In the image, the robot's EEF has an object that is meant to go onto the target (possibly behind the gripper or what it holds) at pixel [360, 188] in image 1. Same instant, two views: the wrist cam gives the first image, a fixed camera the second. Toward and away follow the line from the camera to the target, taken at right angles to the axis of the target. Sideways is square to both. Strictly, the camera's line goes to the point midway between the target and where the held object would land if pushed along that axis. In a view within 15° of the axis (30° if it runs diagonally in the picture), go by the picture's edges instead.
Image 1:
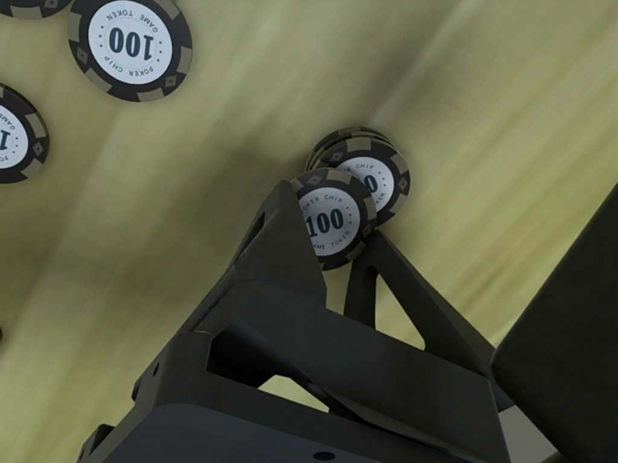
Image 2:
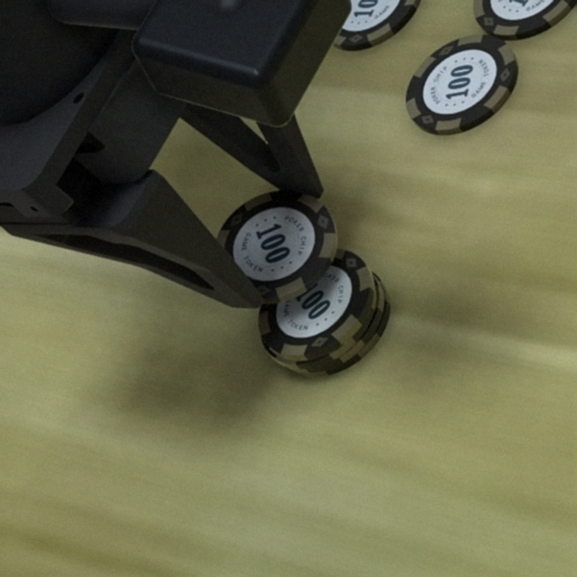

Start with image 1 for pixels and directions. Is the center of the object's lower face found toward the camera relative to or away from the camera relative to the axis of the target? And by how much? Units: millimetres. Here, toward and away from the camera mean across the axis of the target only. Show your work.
Image 1: leading end at (323, 219), target at (360, 188)
Image 2: leading end at (276, 249), target at (313, 301)
Let g be the gap along the axis, d the offset away from image 1's camera, and s the offset to the right in image 1
s ≈ -16.8 mm
In image 1 it looks 6.0 mm out along the axis: 0.51 g + 0.86 d + 0.07 s = 6.0
In image 2 it looks 20.0 mm out along the axis: 0.72 g + 0.15 d - 0.67 s = 20.0
Solving: g = 11.9 mm, d = 1.3 mm
Answer: Away, 1.3 mm

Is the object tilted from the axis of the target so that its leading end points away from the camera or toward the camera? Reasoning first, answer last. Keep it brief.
Leading end at (323, 219)
10 mm back along its center line: (329, 229)
If it were straight, that would be at (326, 234)
The difference has a component of 3.6 px toward the camera
At about 2.31 px/mm, that's 3.6 / 2.31 = 1.6 mm
Its tail end leans asin(1.6 / 10) = 9° that way, so its leading end points away from the camera
Answer: Away

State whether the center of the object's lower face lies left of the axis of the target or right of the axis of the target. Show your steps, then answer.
Leading end at (323, 219), target at (360, 188)
Gap along the axis ≈ 11.6 mm
Pushed straight on, it lands at (319, 204)
Its miss has a component of 42.9 px left
Scale that way ≈ 2.55 px/mm
Offset = 42.9 / 2.55 = 16.8 mm
Answer: Left

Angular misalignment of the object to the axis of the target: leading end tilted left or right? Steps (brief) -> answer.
Leading end at (323, 219)
10 mm back along its center line: (329, 229)
If it were straight, that would be at (326, 234)
The difference has a component of 5.0 px right
At about 2.79 px/mm, that's 5.0 / 2.79 = 1.8 mm
Its tail end leans asin(1.8 / 10) = 10° that way, so its leading end points left
Answer: Left
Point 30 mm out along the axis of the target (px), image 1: (375, 230)
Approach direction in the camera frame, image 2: [0.49, 0.55, 0.68]
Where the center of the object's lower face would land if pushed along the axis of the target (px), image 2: (294, 269)
